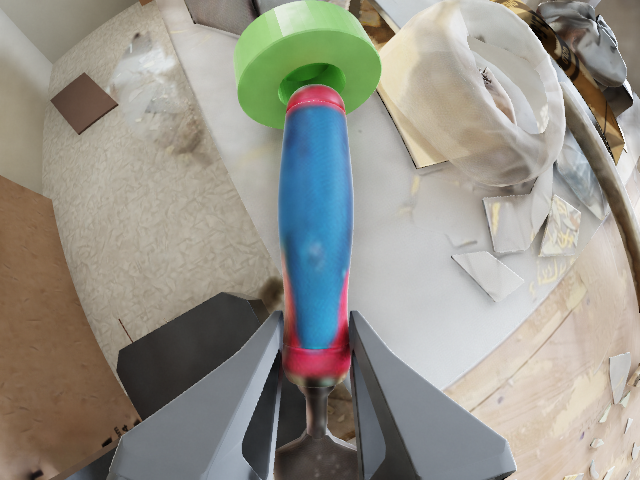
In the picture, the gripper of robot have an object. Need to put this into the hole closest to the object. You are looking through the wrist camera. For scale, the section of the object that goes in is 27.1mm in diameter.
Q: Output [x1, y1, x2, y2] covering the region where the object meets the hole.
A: [160, 0, 450, 290]
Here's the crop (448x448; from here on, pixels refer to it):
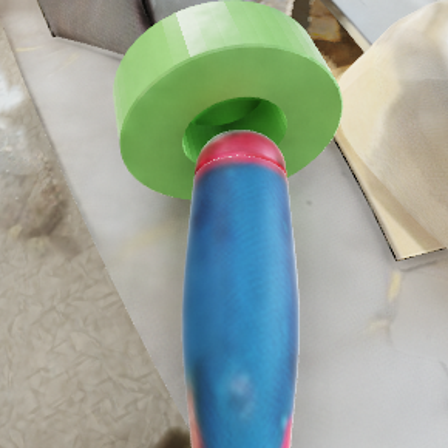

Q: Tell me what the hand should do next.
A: Swing the object's back end 14° right, pivoting on its leading end. Then guide it straight in.

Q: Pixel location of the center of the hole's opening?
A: [235, 135]

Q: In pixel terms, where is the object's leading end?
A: [240, 149]

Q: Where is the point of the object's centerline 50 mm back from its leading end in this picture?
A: [240, 310]

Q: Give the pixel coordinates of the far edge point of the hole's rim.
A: [245, 165]

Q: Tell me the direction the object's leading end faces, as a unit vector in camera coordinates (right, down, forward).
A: [-0.01, -0.99, 0.15]

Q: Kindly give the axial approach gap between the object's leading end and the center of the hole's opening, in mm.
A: 6.1 mm

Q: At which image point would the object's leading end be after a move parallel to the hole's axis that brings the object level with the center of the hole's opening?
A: [235, 135]

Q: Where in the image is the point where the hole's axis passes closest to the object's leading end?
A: [240, 149]

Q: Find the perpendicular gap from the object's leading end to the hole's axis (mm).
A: 0.1 mm
